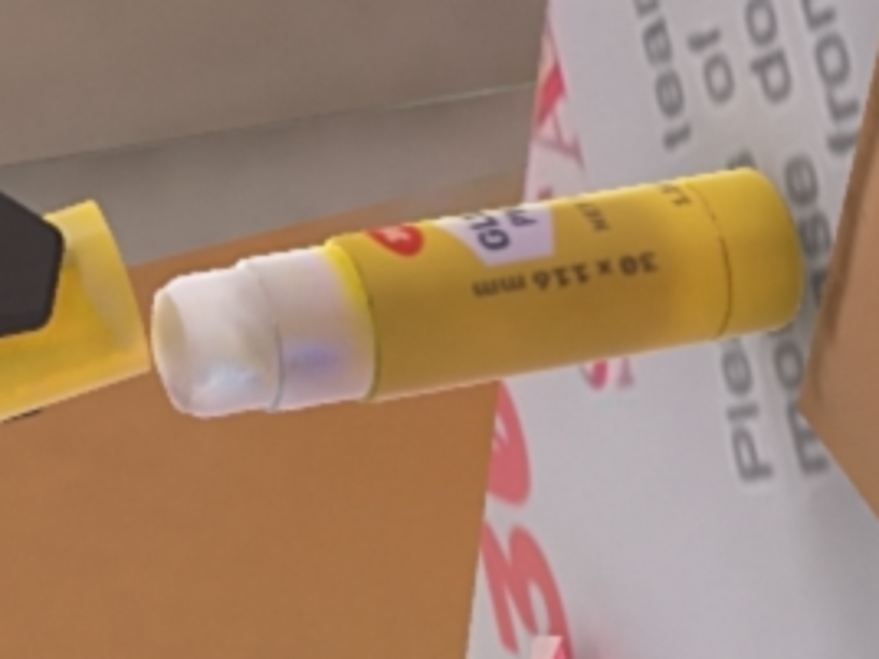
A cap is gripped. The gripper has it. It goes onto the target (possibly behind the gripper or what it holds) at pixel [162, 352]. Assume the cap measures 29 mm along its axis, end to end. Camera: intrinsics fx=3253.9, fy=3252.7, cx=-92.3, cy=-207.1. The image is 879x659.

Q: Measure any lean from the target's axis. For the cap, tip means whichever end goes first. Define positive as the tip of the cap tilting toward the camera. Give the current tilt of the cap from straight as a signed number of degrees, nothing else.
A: 8
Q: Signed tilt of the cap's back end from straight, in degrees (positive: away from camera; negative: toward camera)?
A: +8°
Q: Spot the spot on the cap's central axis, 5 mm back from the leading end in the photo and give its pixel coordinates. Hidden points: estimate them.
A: (87, 296)
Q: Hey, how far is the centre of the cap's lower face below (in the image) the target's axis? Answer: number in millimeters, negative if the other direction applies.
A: -10.6
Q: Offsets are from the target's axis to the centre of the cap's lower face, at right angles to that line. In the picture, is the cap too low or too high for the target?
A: It's too high in the picture.
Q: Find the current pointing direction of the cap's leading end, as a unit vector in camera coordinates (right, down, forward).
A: [0.95, -0.30, 0.10]
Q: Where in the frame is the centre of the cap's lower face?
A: (119, 285)
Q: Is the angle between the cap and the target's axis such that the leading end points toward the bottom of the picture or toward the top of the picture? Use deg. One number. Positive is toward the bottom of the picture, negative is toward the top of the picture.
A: -9
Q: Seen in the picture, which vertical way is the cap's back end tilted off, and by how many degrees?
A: Down, 9°
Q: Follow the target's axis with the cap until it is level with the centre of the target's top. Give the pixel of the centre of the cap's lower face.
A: (152, 279)
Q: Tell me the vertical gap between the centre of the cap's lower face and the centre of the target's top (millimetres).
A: 5.1 mm
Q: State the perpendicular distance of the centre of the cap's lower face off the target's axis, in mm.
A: 10.8 mm
